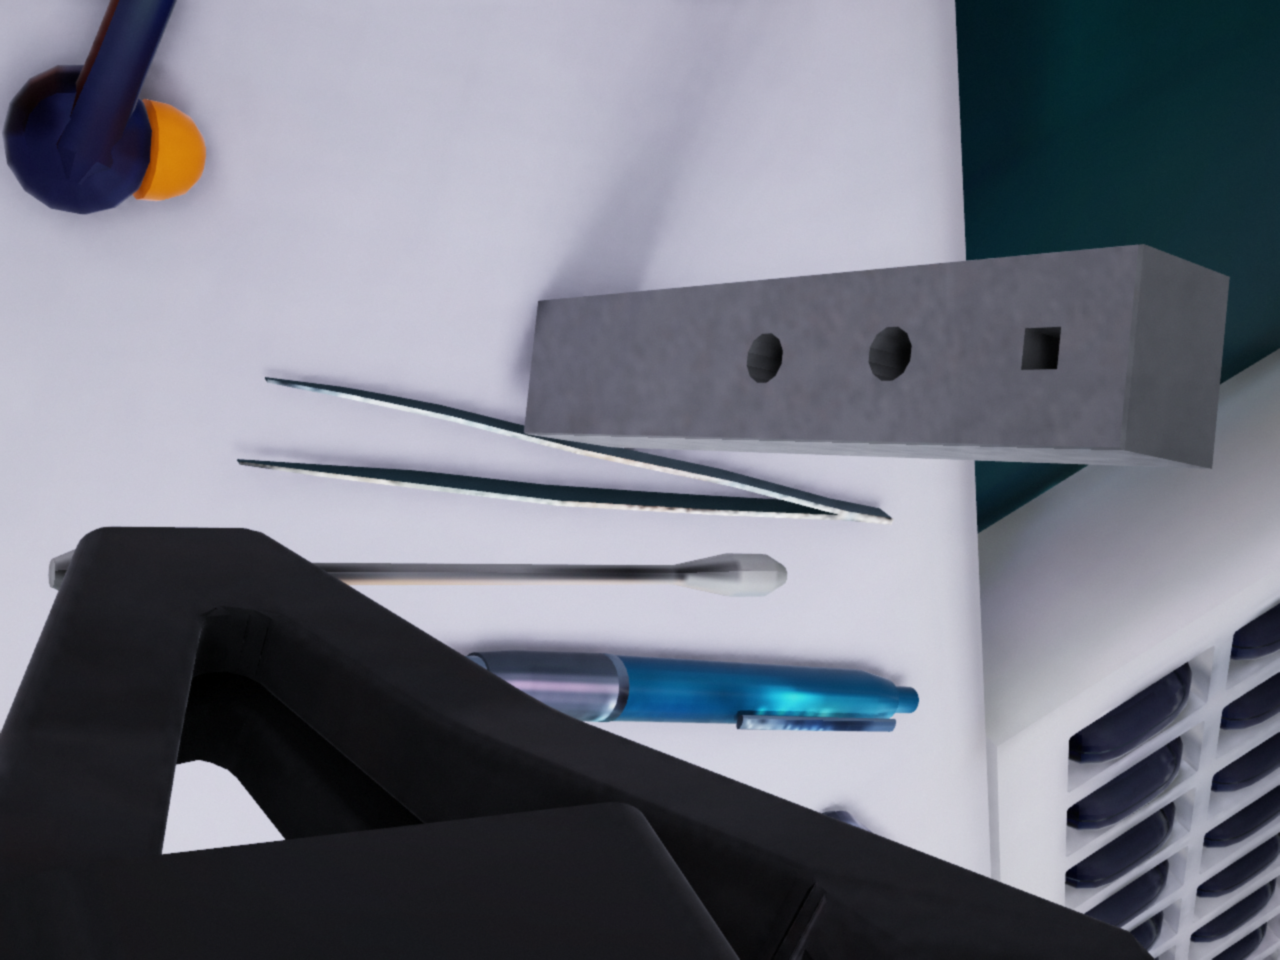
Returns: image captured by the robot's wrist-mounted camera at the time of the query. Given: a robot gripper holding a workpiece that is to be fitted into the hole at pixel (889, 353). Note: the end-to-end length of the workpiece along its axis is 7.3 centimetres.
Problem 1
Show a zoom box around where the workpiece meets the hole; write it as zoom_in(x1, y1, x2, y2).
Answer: zoom_in(440, 100, 1220, 880)
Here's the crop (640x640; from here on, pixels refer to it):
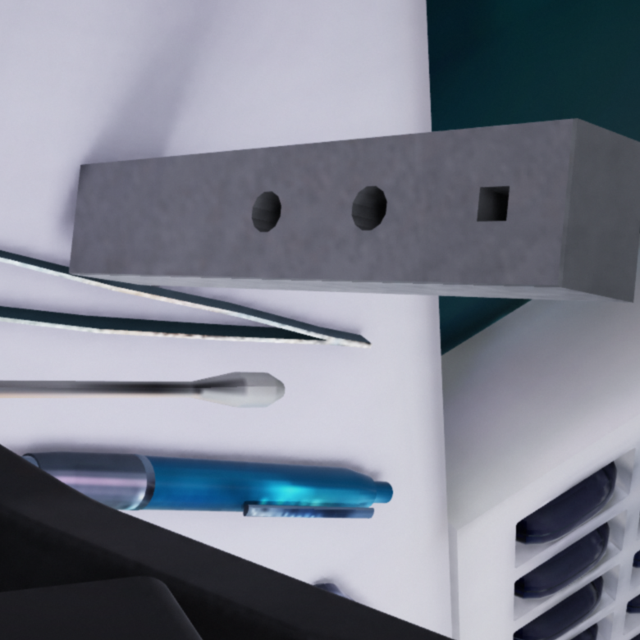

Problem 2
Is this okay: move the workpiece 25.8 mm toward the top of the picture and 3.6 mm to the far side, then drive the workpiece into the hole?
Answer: No. Tilt the workpiece's rear end 4 degrees toward the top of the picture and 5 degrees to the near side, pivoting on its leading end. Then make that move, and push it straight in.

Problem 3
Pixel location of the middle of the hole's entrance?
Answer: (369, 208)

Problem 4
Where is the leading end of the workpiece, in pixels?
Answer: (279, 389)

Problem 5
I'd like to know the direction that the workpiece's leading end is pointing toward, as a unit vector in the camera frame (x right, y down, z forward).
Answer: [0.82, 0.04, 0.57]

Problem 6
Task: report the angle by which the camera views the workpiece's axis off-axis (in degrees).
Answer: 50 degrees

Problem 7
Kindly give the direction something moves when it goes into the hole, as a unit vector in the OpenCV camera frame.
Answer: [0.76, 0.10, 0.64]

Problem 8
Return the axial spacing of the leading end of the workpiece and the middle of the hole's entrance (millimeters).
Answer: 15.1 mm

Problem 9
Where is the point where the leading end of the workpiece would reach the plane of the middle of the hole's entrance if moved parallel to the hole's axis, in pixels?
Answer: (357, 396)
